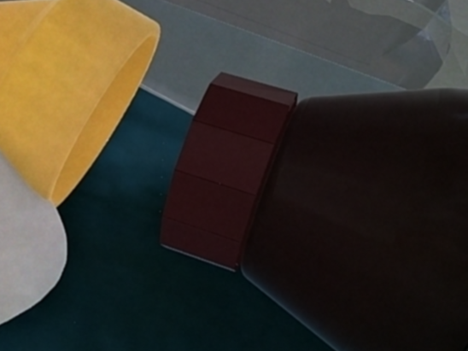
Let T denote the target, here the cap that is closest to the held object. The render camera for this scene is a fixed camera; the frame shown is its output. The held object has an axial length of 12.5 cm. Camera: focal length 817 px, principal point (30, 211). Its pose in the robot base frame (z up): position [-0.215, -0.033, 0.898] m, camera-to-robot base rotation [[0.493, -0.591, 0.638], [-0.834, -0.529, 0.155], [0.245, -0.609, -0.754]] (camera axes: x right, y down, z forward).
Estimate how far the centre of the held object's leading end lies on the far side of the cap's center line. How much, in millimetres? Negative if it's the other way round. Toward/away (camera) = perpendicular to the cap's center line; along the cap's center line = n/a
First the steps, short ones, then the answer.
Leading end at (192, 161), cap at (104, 121)
Gap along the axis ≈ 18.7 mm
Pushed straight in, it lands at (114, 114)
Its miss has a component of 4.7 px further from the camera
Scale that way ≈ 0.67 px/mm
Offset = 4.7 / 0.67 = 7.0 mm
Answer: 7.0
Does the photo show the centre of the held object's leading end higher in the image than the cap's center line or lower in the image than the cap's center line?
higher
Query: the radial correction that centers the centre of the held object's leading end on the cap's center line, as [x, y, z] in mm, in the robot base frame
[-6.8, 0.0, 3.0]
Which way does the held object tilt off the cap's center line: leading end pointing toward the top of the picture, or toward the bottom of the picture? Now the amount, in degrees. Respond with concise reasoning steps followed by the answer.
Leading end at (192, 161)
50 mm back along its center line: (452, 244)
If it were straight, that would be at (416, 295)
The difference has a component of 61.2 px toward the top of the picture
At about 5.4 px/mm, that's 61.2 / 5.4 = 11.3 mm
Its tail end leans asin(11.3 / 50) = 13° that way, so its leading end points toward the bottom of the picture
Answer: 13 degrees down
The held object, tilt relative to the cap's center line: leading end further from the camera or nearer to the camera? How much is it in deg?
7 degrees further
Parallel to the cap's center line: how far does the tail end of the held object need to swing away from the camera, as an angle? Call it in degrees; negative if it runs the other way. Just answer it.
7
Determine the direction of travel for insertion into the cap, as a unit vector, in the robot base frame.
[0.00, 1.00, 0.00]
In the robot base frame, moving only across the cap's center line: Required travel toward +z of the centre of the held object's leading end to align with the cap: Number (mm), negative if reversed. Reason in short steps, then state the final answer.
Move toward the bottom of the picture ≈ 2.2 mm, along [-0.66, 0.00, -0.75]
Move further from the camera ≈ -7.1 mm, along [0.75, 0.00, -0.66]
z: 2.2 × -0.75 + -7.1 × -0.66 = 3.0 mm
Answer: 3.0
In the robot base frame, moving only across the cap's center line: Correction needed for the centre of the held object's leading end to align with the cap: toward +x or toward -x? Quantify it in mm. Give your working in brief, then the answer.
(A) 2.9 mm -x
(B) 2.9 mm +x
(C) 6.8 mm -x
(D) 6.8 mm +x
Move toward the bottom of the picture ≈ 2.2 mm, along [-0.66, 0.00, -0.75]
Move further from the camera ≈ -7.1 mm, along [0.75, 0.00, -0.66]
x: 2.2 × -0.66 + -7.1 × 0.75 = -6.8 mm
Answer: C
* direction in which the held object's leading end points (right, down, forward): [-0.90, -0.32, 0.31]
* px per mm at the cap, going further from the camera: 0.7
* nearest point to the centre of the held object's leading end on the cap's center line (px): (185, 170)
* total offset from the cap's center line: 7.5 mm
